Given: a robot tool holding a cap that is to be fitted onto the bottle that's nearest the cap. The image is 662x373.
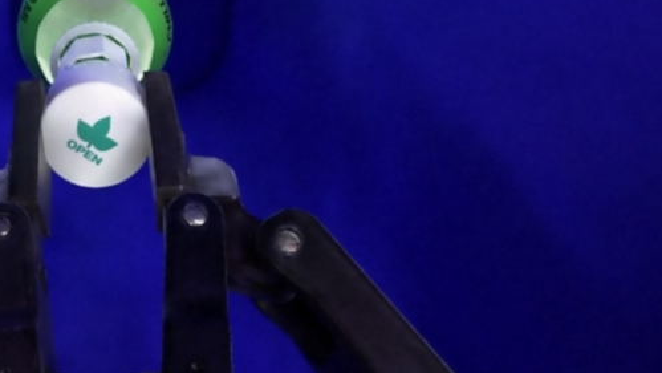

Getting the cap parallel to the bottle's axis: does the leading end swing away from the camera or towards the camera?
Towards
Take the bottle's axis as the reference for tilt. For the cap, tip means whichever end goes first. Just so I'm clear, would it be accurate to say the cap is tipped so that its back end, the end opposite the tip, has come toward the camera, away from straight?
Yes
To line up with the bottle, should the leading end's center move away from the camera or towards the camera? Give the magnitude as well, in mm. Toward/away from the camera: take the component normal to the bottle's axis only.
1.9 mm away
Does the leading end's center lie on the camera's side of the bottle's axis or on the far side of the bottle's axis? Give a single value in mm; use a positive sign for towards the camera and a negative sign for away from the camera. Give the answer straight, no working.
1.9
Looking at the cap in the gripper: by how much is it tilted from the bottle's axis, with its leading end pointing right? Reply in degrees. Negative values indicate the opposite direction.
1
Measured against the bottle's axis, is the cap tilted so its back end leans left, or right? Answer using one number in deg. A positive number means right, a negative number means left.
-1
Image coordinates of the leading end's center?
[96, 108]
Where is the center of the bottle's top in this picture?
[94, 86]
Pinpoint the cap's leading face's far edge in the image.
[96, 155]
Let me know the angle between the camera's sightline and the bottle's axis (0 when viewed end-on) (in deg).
24
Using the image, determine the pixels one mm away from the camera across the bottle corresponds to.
2.8
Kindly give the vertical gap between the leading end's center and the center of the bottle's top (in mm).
20.2
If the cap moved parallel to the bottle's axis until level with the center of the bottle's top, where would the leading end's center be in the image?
[95, 81]
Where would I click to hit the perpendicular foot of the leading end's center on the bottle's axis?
[94, 114]
